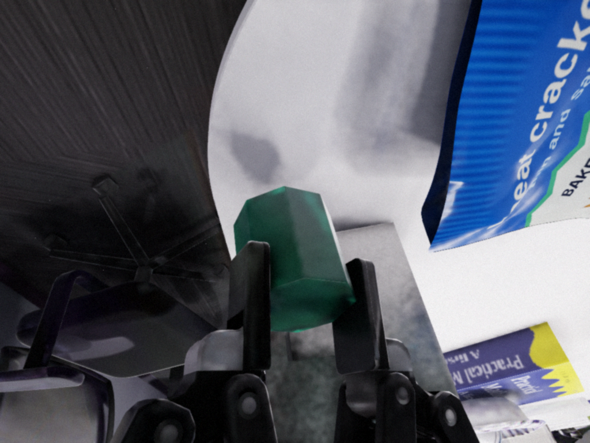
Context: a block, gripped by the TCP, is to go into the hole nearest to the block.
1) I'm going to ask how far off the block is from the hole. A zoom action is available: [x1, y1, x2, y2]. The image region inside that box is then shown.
[210, 200, 420, 410]
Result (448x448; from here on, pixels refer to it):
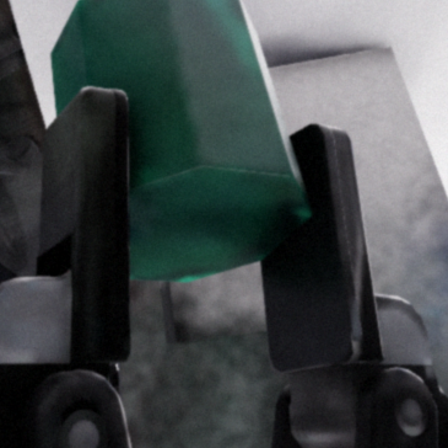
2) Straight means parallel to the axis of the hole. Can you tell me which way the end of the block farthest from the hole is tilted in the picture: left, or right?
Left
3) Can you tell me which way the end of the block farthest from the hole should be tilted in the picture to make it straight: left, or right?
Right
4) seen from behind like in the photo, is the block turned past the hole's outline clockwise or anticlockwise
anticlockwise
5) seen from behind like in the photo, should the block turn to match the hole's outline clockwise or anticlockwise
clockwise
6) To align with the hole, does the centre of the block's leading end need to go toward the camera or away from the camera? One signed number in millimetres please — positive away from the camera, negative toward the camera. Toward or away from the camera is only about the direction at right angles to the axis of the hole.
+1.4
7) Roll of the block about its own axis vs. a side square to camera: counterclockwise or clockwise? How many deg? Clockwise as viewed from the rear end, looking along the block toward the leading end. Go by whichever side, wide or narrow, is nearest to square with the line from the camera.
Clockwise, 21 deg
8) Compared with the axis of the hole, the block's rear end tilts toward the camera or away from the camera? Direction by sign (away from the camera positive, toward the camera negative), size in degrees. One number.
0
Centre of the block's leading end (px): (205, 174)
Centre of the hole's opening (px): (241, 237)
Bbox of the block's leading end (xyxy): [146, 77, 276, 287]
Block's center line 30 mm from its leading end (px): (150, 98)
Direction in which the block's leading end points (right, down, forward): [0.33, 0.55, 0.77]
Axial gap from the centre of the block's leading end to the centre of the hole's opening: 35.1 mm
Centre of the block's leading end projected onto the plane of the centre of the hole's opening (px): (221, 246)
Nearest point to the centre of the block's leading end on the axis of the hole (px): (229, 163)
